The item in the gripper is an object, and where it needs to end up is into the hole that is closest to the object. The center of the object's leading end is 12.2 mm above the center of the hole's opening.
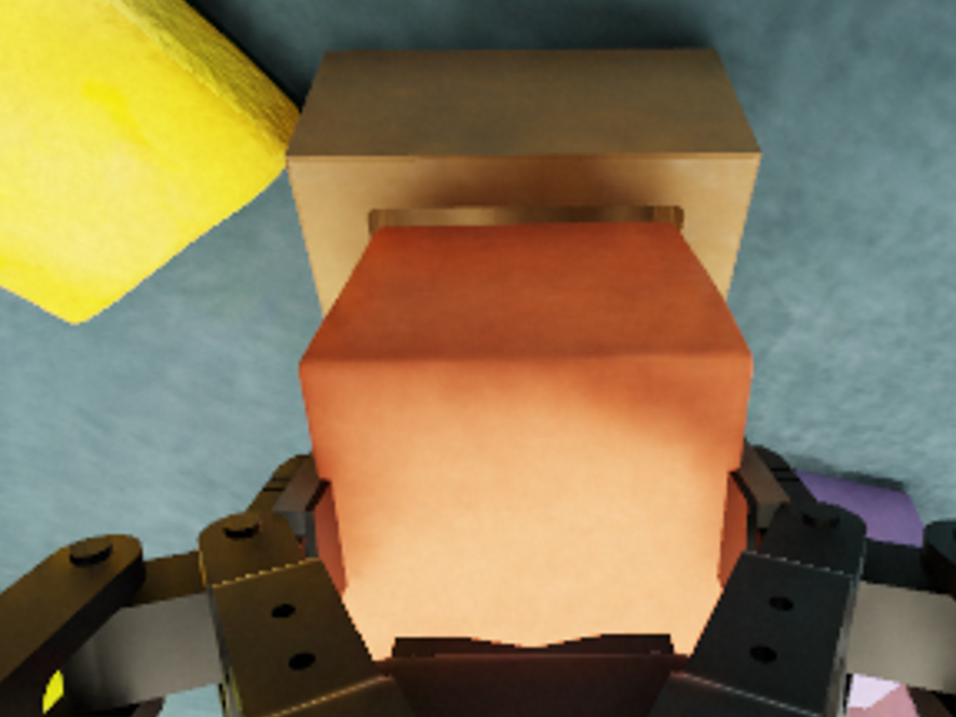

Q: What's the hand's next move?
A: Swing the object's back end 19° further from the camera, pivoting on its leading end. Then slide it straight in.
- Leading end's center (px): (527,355)
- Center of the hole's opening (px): (525,322)
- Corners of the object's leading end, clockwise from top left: (376,225), (674,219), (658,467), (401,472)
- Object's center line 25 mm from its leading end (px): (528,406)
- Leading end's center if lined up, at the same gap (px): (526,355)
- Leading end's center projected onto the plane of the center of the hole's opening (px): (527,321)
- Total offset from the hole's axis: 0.000 m
